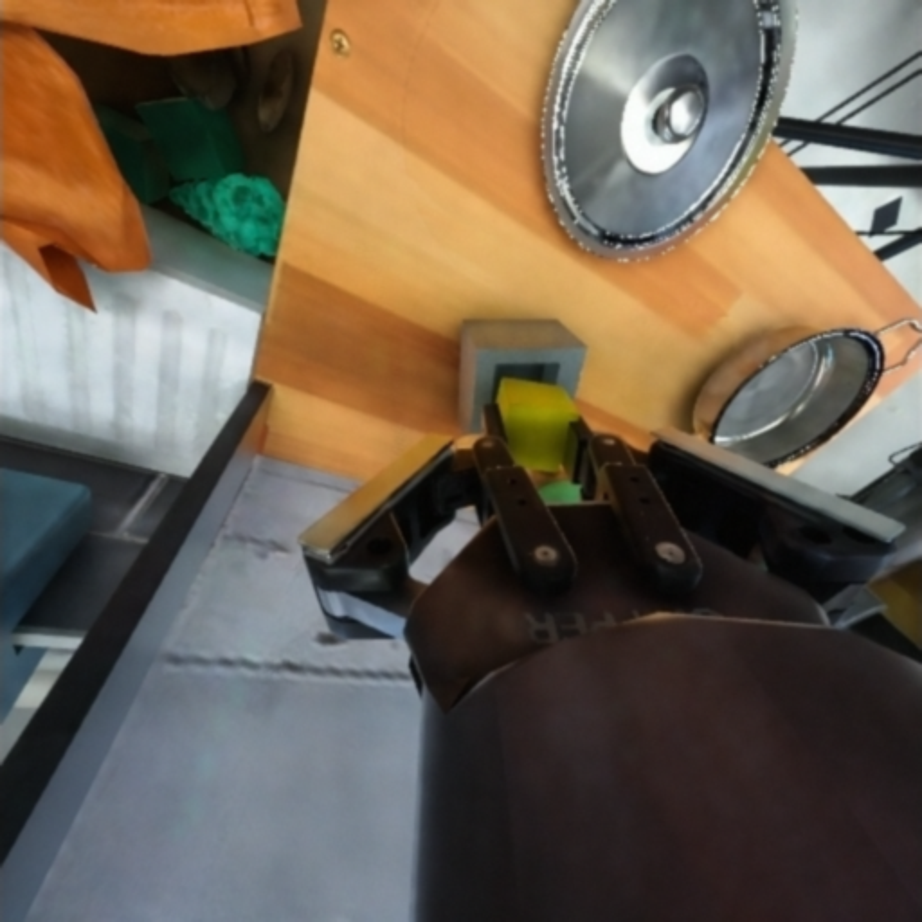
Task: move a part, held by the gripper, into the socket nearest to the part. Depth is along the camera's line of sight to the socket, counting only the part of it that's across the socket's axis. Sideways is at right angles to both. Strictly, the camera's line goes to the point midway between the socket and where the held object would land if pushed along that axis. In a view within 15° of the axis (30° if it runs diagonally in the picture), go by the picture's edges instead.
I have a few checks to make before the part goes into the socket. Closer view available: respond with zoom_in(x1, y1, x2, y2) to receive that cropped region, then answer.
zoom_in(440, 310, 630, 500)
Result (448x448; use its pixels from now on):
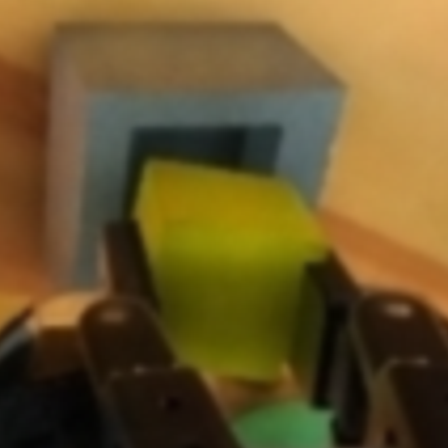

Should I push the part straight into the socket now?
No. Tilt the part's back end 4° right and 8° away from the camera, pivoting on its leading end. Roll it 8° counterclockwise, as seen from its back end. Move the part 3.2 mm right and 5.8 mm towards the camera. Then push it straight in.

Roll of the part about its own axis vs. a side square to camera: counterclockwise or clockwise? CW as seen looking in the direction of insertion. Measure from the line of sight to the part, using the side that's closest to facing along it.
clockwise

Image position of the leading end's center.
[199, 235]

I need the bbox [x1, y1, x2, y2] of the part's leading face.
[114, 155, 291, 306]

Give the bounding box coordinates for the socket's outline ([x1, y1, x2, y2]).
[116, 124, 284, 264]

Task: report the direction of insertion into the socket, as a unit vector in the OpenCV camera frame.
[-0.14, -0.61, 0.78]

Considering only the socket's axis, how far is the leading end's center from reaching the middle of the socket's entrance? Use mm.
3.7 mm

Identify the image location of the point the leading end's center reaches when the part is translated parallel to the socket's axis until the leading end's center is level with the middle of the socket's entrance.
[194, 226]

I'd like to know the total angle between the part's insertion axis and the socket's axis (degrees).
9°
